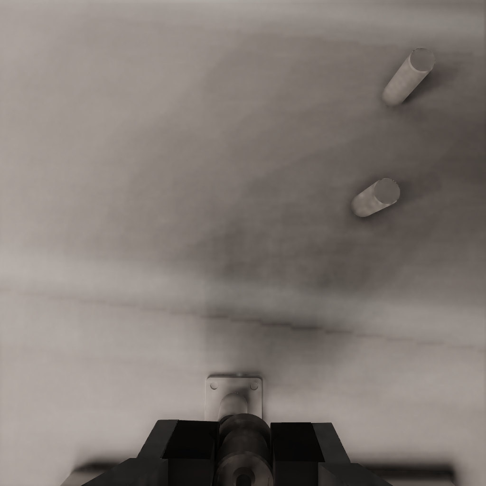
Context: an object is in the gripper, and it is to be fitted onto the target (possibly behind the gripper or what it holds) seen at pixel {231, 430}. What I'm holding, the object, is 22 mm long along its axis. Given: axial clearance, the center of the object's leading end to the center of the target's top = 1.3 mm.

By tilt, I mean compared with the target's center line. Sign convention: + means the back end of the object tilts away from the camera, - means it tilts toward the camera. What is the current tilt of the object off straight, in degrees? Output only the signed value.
+5
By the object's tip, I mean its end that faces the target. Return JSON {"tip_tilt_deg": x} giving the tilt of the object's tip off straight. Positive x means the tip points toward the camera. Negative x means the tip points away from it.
{"tip_tilt_deg": 5}
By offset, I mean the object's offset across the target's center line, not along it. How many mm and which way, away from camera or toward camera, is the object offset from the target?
1.8 mm away from the camera.
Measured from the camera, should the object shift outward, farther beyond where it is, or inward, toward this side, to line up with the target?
Inward
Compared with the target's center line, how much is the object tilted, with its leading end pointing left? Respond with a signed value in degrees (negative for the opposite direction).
0
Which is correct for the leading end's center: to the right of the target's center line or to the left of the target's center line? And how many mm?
3.7 mm right
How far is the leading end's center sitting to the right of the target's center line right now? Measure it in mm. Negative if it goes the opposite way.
3.7
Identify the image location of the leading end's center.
(244, 440)
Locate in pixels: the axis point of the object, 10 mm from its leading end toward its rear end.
(244, 467)
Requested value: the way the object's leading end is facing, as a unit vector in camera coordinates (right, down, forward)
[0.03, 0.00, 1.00]
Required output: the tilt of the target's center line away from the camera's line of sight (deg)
25
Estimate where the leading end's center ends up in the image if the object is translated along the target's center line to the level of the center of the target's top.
(244, 438)
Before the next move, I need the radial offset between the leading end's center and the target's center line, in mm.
4.1
